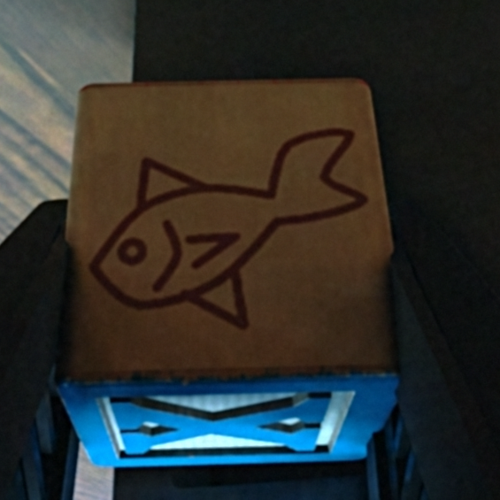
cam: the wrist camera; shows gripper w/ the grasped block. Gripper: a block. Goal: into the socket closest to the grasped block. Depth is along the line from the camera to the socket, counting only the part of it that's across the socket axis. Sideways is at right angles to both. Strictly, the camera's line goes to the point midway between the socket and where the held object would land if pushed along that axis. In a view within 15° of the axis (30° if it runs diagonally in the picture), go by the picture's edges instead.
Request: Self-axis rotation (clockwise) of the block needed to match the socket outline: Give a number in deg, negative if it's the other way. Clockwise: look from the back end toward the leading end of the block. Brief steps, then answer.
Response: Across its leading end, its midline runs from x=98, y=330 to x=352, y=324
Matched to the socket, that would run from x=98, y=330 to x=352, y=325
So it's rolled about 0°
Answer: 0
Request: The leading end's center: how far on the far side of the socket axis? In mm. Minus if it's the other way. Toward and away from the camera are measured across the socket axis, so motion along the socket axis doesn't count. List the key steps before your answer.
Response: Leading end at x=226, y=327, socket at x=300, y=335
Gap along the axis ≈ 4.4 mm
Pushed straight in, it lands at x=234, y=340
Its miss has a component of 31.6 px further from the camera
Scale that way ≈ 8.1 px/mm
Offset = 31.6 / 8.1 = 3.9 mm
Answer: 3.9
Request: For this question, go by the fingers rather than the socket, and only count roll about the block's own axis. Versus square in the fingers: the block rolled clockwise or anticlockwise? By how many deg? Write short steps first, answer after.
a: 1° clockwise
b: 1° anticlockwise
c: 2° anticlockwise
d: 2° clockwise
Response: Across its leading end, its midline runs from x=98, y=330 to x=352, y=324
Square in the fingers, that would run from x=98, y=326 to x=353, y=329
So it's rolled about 2° anticlockwise
Answer: c
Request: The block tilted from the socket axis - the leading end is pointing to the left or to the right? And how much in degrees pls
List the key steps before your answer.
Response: Leading end at x=226, y=327
20 mm back along its center line: x=227, y=256
If it were straight, that would be at x=180, y=259
The difference has a component of 42.3 px to the right
At about 10.13 px/mm, that's 42.3 / 10.13 = 4.2 mm
Its back end leans asin(4.2 / 20) = 12° that way, so its leading end points to the left
Answer: 12° left
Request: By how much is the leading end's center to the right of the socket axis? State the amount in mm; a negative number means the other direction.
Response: -7.1
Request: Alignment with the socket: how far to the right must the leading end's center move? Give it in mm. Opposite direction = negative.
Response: 7.1
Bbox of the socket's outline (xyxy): [172, 200, 457, 489]
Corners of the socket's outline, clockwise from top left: x=174, y=230, x=414, y=200, x=457, y=467, x=172, y=489
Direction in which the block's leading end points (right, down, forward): [0.00, 0.60, 0.80]
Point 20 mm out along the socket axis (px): x=267, y=270
